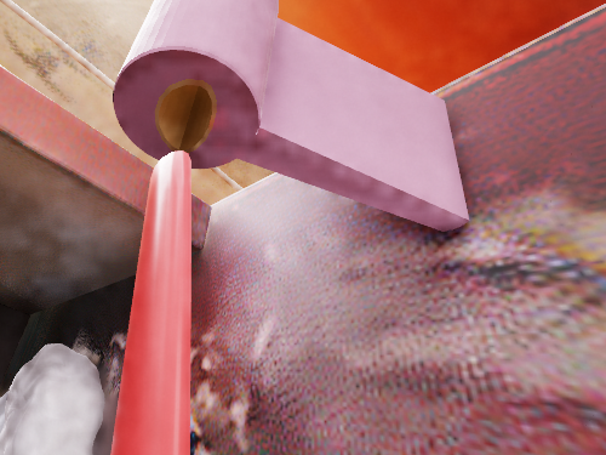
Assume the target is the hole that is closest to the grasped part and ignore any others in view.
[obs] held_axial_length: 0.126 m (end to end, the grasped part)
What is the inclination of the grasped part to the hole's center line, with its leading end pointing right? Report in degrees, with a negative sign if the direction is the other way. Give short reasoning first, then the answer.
Leading end at (169, 177)
30 mm back along its center line: (158, 333)
If it were straight, that would be at (119, 339)
The difference has a component of 33.6 px right
At about 7.34 px/mm, that's 33.6 / 7.34 = 4.6 mm
Its back end leans asin(4.6 / 30) = 9° that way, so its leading end points left
Answer: -9
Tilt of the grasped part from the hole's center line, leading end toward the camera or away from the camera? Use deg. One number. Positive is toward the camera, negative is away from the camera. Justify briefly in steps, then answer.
If it were straight, the grasped part would be seen about 53° from end-on
It's seen about 42° from end-on
Its back end leans 53 - 42 = 11° toward the camera, so its leading end points away from the camera
Answer: -11
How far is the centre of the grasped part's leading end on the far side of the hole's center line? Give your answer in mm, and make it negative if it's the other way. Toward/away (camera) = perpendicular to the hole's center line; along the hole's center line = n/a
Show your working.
Leading end at (169, 177), hole at (183, 119)
Gap along the axis ≈ 21.2 mm
Pushed straight in, it lands at (193, 100)
Its miss has a component of 21.2 px toward the camera
Scale that way ≈ 3.59 px/mm
Offset = 21.2 / 3.59 = 5.9 mm
Answer: -5.9
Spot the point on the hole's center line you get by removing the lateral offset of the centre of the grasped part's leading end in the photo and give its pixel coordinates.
(160, 193)
